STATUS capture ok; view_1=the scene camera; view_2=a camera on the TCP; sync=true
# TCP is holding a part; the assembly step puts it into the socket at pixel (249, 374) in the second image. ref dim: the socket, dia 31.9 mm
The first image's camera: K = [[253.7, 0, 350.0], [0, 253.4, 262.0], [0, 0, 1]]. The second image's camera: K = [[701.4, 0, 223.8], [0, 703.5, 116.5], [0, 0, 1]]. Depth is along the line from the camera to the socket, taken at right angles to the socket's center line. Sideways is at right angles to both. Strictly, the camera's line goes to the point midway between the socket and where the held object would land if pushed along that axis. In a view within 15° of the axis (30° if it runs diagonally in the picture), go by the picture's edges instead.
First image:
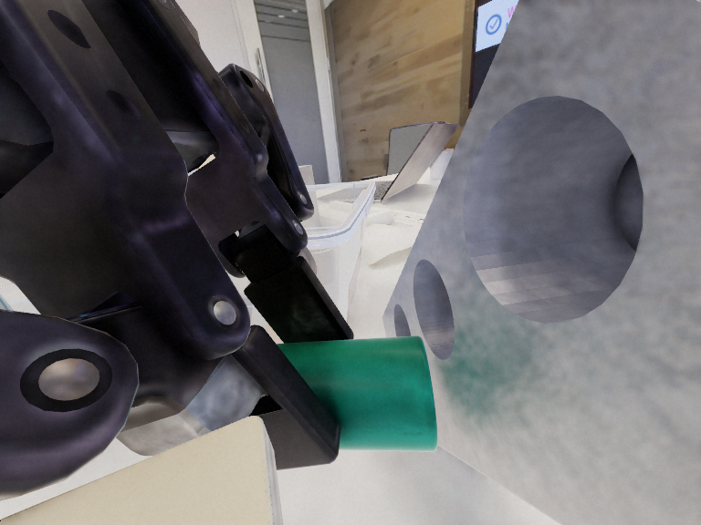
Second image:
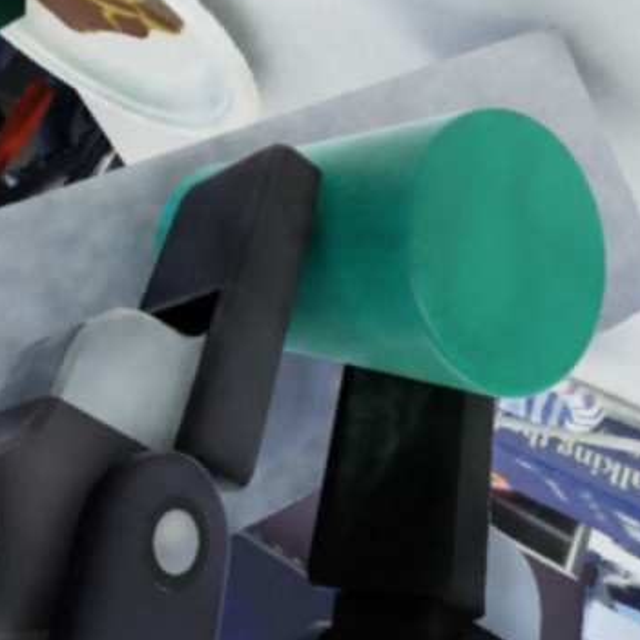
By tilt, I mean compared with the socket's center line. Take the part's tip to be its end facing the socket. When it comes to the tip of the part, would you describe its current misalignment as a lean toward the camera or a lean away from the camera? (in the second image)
Toward
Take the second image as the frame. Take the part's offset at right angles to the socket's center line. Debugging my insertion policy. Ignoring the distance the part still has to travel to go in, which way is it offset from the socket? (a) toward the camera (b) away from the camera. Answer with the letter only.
a
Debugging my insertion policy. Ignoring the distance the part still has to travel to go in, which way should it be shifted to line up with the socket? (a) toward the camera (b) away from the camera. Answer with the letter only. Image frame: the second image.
b
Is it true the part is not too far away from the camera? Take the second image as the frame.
Yes
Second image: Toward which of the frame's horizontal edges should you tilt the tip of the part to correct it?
Toward the bottom edge
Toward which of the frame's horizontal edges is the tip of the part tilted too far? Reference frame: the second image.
Toward the top edge
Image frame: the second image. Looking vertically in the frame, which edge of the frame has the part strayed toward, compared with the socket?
The top edge
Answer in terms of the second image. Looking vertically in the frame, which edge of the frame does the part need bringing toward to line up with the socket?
The bottom edge
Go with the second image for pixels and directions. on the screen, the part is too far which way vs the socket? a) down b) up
b
